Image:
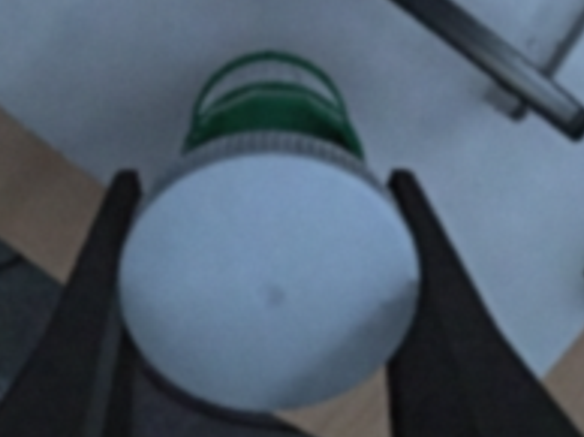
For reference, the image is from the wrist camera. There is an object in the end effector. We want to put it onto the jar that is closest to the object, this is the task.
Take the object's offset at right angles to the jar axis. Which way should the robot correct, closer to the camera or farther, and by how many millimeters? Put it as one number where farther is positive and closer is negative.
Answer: -3 mm

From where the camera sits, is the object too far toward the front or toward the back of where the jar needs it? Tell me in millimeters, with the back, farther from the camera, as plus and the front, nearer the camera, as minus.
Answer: +3 mm

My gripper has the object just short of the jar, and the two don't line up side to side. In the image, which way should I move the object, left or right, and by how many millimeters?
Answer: Right, 2 mm

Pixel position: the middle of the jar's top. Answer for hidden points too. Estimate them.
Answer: (273, 189)

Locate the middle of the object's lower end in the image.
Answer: (267, 265)

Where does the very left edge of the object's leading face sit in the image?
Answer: (127, 269)

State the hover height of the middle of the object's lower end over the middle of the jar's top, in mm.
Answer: 28 mm

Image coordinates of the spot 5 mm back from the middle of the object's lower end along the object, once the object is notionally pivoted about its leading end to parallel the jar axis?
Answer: (268, 280)

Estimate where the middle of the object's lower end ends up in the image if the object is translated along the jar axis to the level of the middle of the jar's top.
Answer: (265, 203)

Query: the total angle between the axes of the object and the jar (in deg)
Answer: 3°
